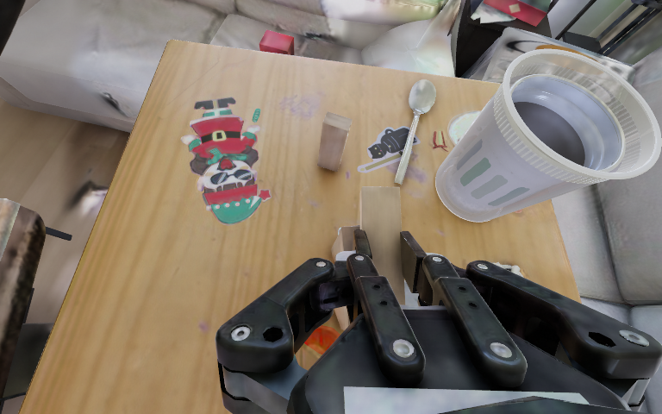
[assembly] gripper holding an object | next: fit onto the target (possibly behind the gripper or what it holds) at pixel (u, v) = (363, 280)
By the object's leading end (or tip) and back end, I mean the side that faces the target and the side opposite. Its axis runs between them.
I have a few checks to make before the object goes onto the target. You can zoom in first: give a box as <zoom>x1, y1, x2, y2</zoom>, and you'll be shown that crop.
<zoom>220, 94, 540, 414</zoom>
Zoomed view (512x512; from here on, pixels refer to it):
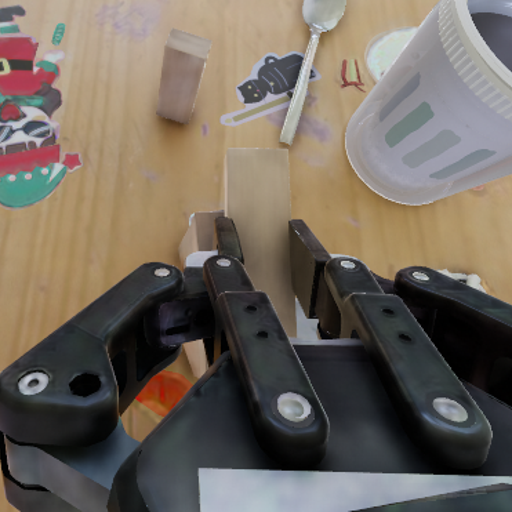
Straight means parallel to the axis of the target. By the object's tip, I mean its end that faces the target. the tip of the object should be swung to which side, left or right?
left
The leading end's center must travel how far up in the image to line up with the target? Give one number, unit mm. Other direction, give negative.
-20.8
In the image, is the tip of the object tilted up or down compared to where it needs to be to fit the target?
up
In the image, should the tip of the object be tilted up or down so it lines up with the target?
down
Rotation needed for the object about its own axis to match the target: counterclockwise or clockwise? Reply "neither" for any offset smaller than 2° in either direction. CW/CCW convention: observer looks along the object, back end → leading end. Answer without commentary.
Counterclockwise
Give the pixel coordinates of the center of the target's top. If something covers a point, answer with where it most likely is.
(230, 298)
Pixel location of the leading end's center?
(254, 245)
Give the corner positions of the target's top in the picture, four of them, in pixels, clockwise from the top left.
(194, 210), (250, 210), (272, 398), (207, 403)
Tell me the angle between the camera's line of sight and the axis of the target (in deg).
15°
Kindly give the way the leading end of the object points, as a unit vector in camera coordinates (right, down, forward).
[0.01, 0.26, 0.96]
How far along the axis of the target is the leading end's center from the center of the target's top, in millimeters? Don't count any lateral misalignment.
Hard to tell from nearly end-on: about 0 to 15 mm. A look from the side would help.
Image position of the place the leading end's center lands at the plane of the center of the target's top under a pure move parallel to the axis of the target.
(249, 249)
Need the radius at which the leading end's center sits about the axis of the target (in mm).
22.8 mm
